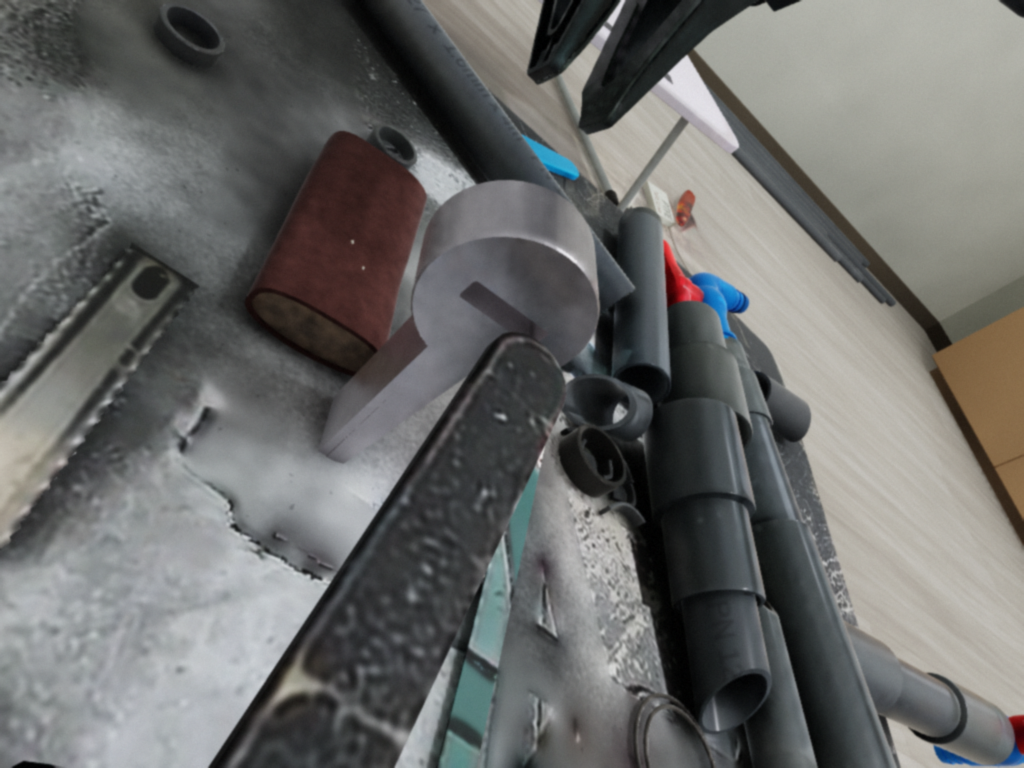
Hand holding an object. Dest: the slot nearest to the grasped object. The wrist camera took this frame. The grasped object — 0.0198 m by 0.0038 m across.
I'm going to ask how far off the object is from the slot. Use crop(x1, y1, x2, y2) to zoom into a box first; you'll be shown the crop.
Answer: crop(210, 160, 720, 670)
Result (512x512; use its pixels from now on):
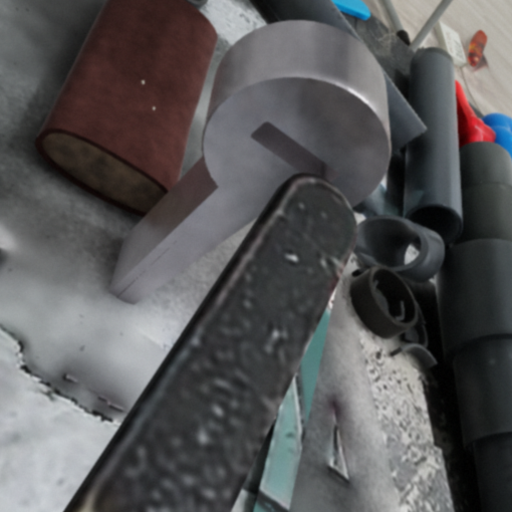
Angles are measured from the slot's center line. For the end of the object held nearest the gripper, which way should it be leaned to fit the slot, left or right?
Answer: right
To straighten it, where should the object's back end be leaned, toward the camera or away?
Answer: It should be leaned away from the camera.
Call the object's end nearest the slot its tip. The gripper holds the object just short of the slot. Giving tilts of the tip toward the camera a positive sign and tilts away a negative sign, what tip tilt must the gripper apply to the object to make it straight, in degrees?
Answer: +7°
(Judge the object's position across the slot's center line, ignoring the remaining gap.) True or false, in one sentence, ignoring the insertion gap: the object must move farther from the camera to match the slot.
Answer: False, it must not move farther from the camera.
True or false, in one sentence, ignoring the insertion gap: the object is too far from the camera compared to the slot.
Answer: True, it is too far from the camera.
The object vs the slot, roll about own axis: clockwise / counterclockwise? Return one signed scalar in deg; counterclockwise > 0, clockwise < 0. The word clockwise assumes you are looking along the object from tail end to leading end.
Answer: 3
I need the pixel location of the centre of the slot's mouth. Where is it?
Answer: (296, 155)
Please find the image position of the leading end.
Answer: (331, 190)
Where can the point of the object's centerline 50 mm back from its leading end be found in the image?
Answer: (235, 361)
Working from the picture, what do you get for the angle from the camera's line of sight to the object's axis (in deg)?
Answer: 40°
